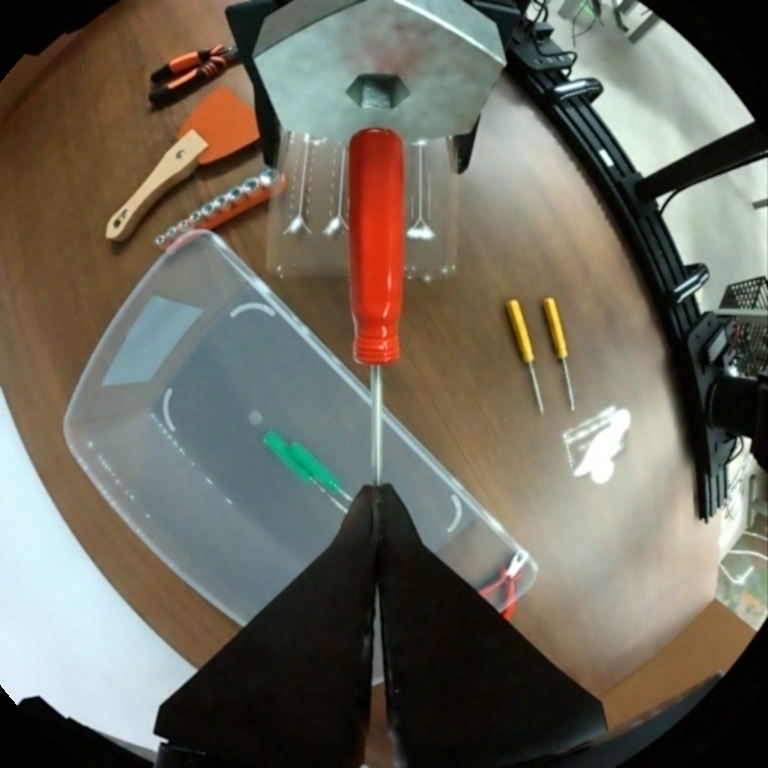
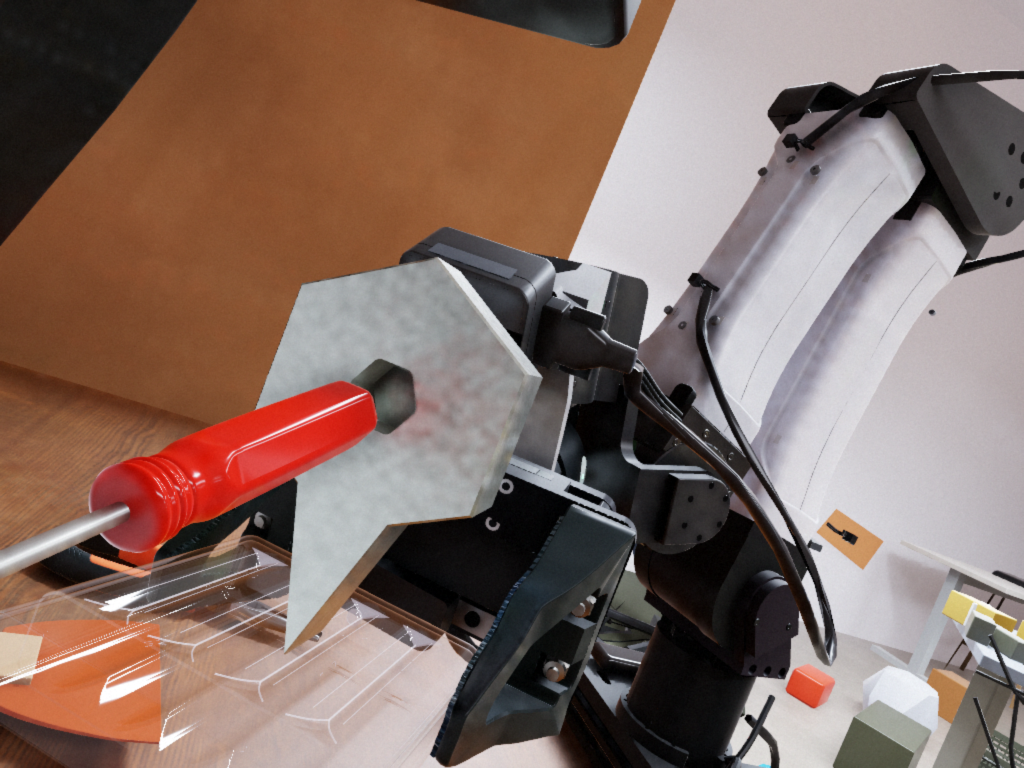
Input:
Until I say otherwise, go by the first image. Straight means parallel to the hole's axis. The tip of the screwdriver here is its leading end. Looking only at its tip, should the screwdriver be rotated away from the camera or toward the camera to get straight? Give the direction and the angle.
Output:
Away from the camera, 13°

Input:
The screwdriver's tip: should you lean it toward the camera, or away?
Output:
away

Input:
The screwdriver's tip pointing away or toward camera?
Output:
toward

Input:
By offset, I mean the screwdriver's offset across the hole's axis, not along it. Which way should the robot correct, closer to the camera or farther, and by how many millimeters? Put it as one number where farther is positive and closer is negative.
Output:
-2.8 mm

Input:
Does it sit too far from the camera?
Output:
Yes.

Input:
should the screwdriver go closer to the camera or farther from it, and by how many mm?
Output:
closer to the camera, 2.8 mm
